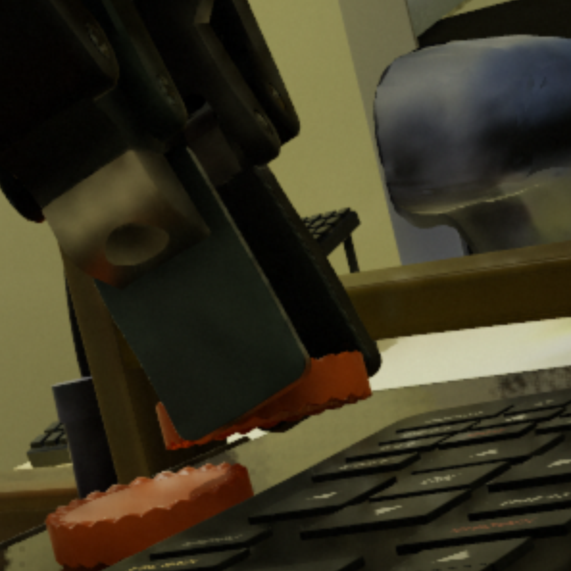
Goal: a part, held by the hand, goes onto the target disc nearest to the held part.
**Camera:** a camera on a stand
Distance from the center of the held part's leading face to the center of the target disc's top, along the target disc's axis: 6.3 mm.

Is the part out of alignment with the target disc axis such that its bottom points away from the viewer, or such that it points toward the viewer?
toward

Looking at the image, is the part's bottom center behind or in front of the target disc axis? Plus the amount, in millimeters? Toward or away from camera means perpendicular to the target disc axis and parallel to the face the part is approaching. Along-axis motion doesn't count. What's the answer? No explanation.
in front, 5.6 mm

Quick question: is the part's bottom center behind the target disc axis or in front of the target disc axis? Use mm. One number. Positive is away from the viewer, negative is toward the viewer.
-5.6
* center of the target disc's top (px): (145, 492)
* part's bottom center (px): (269, 423)
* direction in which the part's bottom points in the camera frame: [0.25, 0.97, -0.08]
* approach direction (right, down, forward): [0.25, 0.96, 0.11]
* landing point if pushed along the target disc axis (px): (280, 464)
